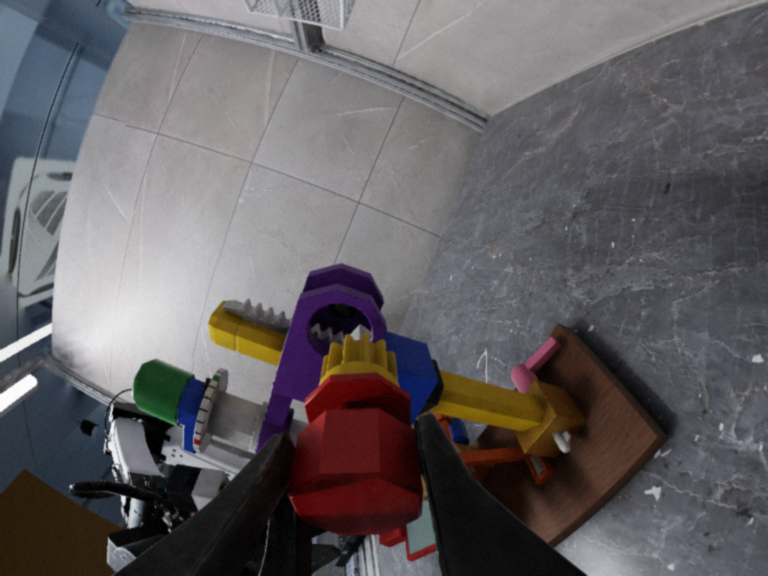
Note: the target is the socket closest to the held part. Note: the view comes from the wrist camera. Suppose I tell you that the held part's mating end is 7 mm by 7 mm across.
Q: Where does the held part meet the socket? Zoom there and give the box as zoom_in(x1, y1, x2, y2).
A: zoom_in(320, 270, 440, 390)
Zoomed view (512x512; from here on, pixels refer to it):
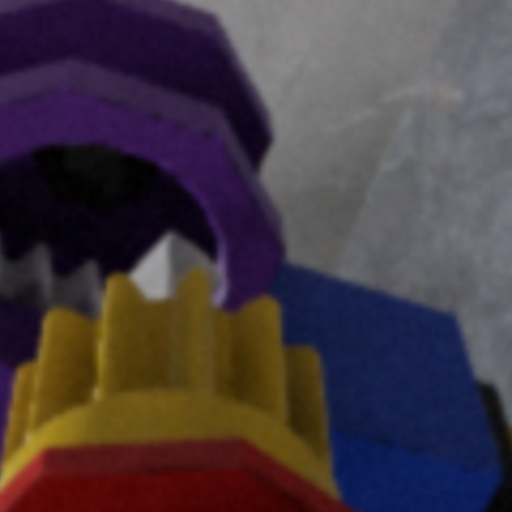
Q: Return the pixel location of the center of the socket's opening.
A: (98, 153)
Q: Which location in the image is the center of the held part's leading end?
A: (175, 256)
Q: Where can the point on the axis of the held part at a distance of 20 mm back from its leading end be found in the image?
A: (171, 376)
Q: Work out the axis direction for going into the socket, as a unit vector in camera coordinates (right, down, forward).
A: [-0.06, -0.39, 0.92]
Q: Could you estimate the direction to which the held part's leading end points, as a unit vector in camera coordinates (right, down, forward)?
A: [-0.04, -0.43, 0.90]
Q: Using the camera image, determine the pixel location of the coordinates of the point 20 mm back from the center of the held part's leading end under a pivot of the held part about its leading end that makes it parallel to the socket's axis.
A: (175, 367)
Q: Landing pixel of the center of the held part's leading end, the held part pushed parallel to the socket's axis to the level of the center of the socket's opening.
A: (175, 121)
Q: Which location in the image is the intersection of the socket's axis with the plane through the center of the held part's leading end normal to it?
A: (83, 292)
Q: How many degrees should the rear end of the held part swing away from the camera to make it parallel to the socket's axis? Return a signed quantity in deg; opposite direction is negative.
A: -2.8
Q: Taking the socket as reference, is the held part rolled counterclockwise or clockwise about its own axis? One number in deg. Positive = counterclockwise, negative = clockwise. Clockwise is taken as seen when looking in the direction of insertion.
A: -18.9
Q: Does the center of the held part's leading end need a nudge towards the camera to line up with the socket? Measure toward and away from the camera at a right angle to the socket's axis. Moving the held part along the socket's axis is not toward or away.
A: No
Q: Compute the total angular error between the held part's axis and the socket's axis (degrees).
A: 2.9
